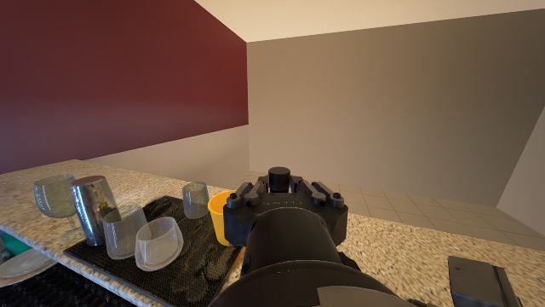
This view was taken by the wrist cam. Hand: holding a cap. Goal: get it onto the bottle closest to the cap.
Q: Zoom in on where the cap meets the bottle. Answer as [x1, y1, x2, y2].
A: [220, 130, 320, 230]
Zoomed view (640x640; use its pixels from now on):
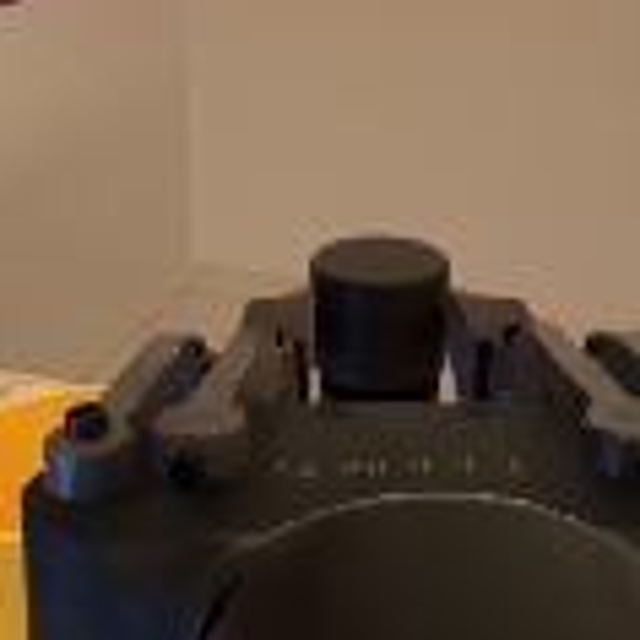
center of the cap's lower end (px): (378, 357)
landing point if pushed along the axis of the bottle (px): (377, 376)
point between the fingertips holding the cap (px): (377, 293)
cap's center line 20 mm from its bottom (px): (379, 274)
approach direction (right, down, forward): [-0.02, 0.96, 0.28]
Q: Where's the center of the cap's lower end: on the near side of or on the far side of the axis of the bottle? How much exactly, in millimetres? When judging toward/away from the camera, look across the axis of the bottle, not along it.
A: Unclear from this view: probably between 9 mm to the near side and 2 mm to the far side. I'd look again from closer, or from another side.
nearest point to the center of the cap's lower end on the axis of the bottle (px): (380, 356)
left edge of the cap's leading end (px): (309, 355)
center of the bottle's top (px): (379, 375)
